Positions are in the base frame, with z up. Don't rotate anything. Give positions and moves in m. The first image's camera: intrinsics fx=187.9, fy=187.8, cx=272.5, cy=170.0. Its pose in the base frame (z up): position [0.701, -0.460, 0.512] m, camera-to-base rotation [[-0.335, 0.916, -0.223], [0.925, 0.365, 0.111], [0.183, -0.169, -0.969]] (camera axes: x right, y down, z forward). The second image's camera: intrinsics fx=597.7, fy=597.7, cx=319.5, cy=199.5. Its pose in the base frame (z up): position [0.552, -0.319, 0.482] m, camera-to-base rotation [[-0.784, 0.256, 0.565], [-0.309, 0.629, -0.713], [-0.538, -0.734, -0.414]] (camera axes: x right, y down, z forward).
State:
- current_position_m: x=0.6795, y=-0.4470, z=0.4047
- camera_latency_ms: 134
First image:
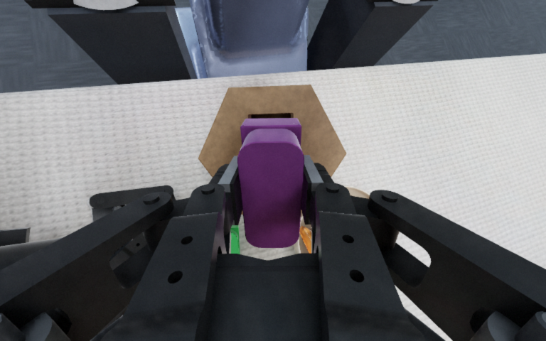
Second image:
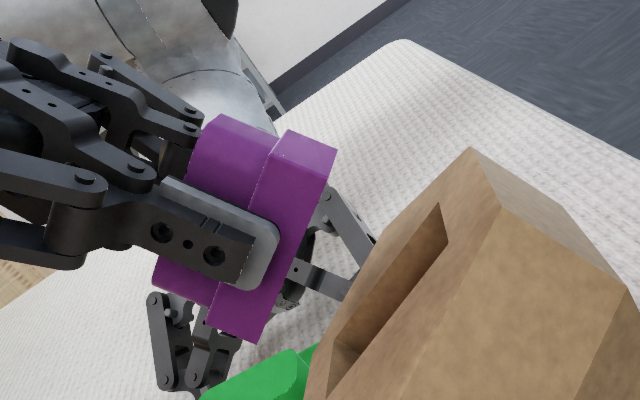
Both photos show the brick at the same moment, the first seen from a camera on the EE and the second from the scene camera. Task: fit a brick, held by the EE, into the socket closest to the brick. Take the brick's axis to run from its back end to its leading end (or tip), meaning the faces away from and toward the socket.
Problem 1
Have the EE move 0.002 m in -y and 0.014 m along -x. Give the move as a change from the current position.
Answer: x=-0.0140, y=-0.0020, z=0.0000
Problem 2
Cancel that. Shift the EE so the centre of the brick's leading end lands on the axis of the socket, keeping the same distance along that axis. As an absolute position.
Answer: x=0.6796, y=-0.4471, z=0.4047
